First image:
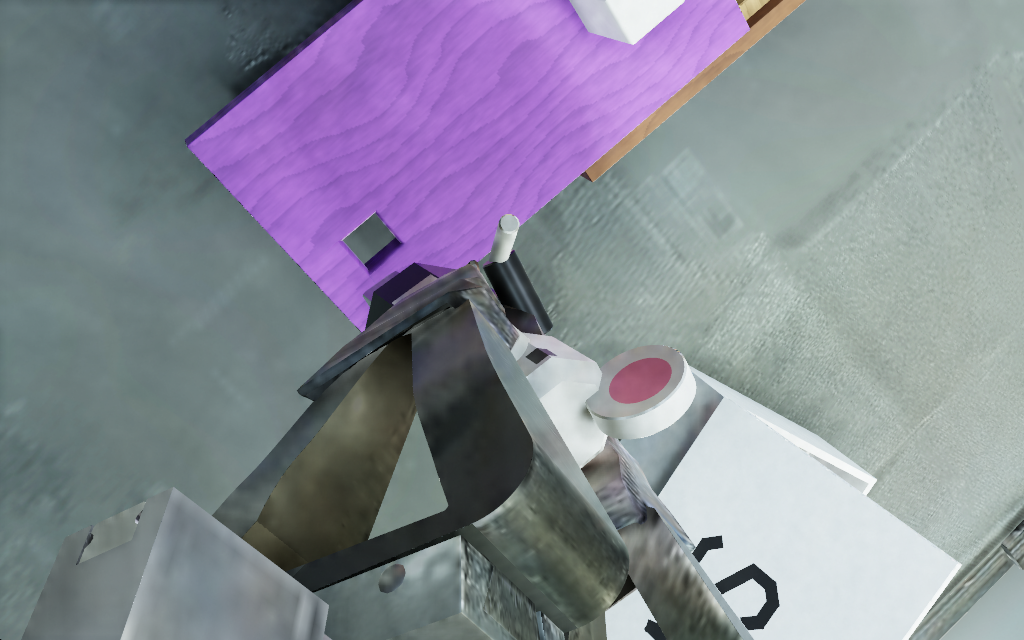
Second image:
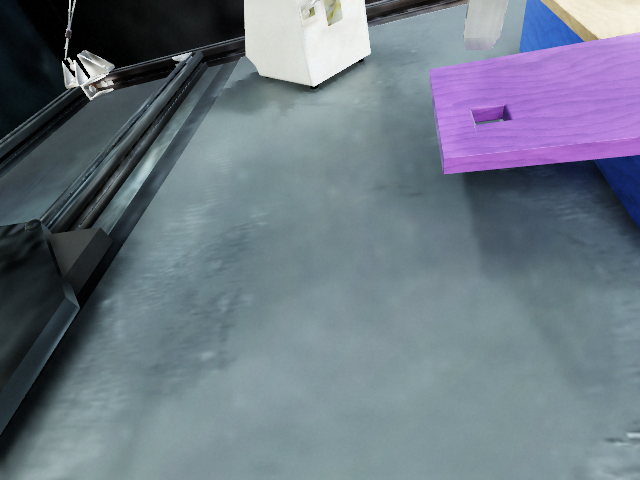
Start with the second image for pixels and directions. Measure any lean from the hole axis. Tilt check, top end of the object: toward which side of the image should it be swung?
Left
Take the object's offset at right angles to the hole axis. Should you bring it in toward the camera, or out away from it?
Out away from it
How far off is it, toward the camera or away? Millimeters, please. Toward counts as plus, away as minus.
+2.7 mm
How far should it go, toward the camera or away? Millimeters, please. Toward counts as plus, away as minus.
-2.7 mm
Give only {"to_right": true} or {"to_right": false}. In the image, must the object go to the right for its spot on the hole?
{"to_right": true}
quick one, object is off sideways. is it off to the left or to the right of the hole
to the left
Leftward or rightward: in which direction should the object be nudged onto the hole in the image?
Rightward
